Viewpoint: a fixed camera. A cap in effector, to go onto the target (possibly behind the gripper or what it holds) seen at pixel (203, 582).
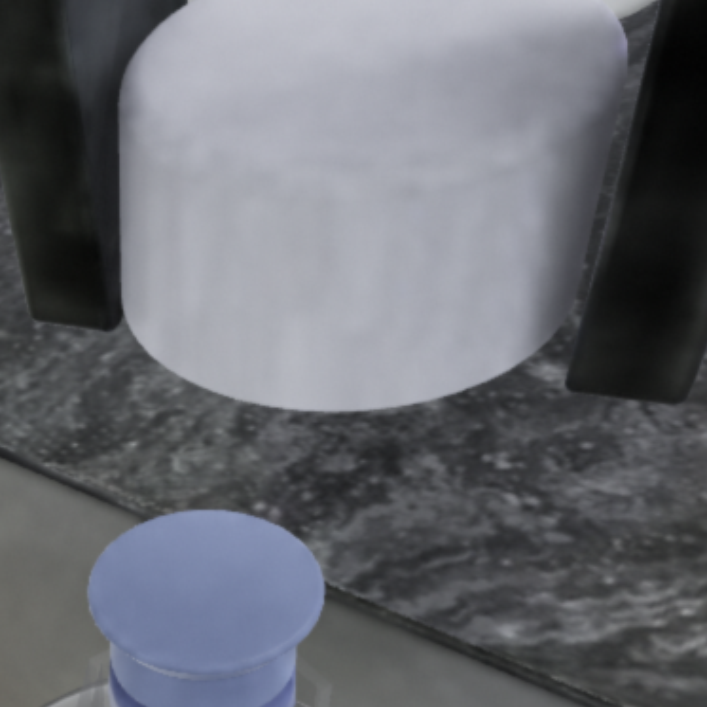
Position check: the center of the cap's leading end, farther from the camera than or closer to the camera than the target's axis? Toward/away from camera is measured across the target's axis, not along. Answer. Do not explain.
Farther
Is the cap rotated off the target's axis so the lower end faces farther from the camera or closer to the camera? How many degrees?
Farther, 1.2°
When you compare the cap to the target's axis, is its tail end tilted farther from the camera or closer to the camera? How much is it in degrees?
Closer, 1.2°
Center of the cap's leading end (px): (338, 278)
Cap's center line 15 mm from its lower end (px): (358, 86)
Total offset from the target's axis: 9.9 mm
